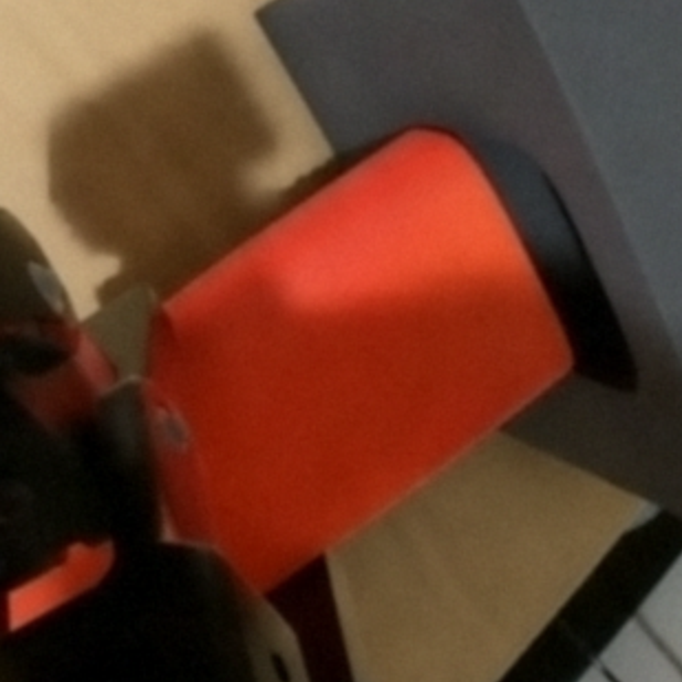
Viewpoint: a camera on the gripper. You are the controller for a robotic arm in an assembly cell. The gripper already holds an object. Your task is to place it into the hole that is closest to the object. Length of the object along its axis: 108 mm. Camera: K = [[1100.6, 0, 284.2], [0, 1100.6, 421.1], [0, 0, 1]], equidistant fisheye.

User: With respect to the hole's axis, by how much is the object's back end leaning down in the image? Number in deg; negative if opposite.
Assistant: -2
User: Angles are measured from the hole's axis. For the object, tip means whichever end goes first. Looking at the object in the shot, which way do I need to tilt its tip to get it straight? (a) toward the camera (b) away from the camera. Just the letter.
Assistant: b
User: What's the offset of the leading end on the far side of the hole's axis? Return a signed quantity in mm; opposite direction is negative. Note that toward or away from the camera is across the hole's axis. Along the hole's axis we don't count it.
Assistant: 5.3
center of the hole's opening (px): (551, 269)
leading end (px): (494, 249)
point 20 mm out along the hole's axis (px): (445, 353)
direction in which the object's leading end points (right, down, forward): [0.80, -0.59, 0.11]
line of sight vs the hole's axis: 64°
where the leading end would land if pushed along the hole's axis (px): (507, 239)
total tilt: 4°
